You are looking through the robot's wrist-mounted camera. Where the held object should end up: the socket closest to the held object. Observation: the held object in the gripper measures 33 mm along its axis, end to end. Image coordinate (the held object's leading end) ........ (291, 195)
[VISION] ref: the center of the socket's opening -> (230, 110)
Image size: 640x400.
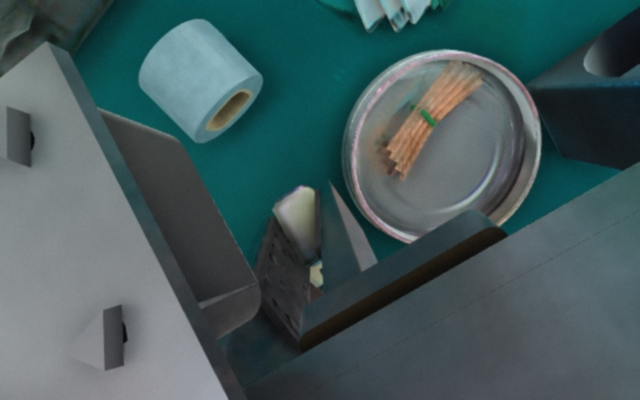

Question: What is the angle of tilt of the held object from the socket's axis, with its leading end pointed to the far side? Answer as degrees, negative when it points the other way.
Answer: 14
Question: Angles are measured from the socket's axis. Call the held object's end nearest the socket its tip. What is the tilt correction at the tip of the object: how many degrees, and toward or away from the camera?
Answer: 14° toward the camera
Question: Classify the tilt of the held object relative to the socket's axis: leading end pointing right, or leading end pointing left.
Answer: right
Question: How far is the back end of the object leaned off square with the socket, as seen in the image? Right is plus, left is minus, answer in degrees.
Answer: -14°
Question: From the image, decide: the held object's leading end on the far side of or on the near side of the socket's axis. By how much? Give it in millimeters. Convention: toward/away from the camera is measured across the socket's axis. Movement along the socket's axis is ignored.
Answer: far side, 2 mm
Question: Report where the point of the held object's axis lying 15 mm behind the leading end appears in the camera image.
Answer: (312, 231)
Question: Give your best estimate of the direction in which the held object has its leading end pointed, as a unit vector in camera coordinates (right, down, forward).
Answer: [-0.50, -0.84, 0.22]
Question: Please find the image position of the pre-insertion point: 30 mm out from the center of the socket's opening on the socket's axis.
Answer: (290, 171)
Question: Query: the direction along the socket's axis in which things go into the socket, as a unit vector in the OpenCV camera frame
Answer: [-0.71, -0.71, -0.03]
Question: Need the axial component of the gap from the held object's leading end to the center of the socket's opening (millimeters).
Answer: 36 mm
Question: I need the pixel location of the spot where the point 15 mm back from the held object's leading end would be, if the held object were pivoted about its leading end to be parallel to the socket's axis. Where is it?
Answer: (321, 224)
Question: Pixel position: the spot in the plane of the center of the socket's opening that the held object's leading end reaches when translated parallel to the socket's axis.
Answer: (219, 123)
